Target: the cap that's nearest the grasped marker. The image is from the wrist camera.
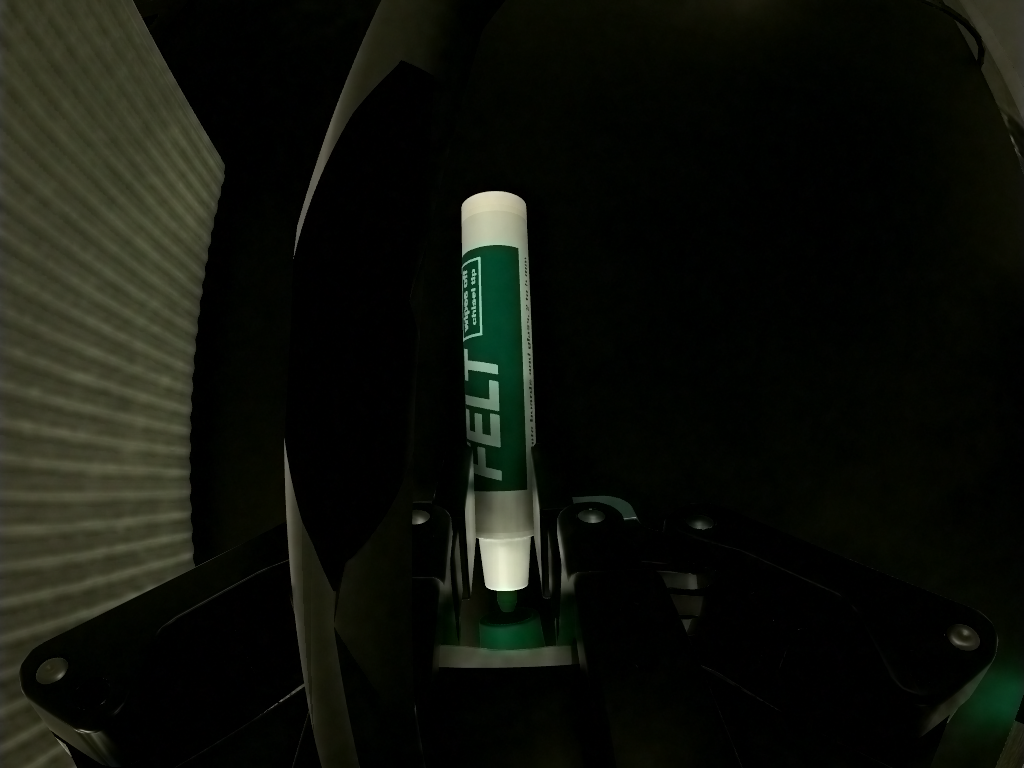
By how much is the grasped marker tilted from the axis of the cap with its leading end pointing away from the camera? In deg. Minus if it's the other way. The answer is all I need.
1

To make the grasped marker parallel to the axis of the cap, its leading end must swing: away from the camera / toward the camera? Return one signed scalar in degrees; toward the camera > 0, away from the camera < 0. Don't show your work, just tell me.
1

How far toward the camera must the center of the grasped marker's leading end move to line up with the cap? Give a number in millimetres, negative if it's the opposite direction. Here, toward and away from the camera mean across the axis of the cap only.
-2.0

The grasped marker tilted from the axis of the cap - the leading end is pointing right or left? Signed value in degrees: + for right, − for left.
-5

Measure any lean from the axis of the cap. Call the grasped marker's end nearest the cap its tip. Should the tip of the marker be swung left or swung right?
It should be swung right.
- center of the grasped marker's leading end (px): (507,610)
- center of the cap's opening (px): (509,616)
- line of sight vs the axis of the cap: 72°
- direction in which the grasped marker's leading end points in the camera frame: [0.04, 0.99, -0.15]
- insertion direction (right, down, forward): [0.12, 0.98, -0.16]
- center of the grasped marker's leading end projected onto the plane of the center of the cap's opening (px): (508,618)
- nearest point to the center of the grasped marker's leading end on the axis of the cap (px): (508,608)
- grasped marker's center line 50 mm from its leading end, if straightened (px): (484,422)
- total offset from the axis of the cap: 2.1 mm
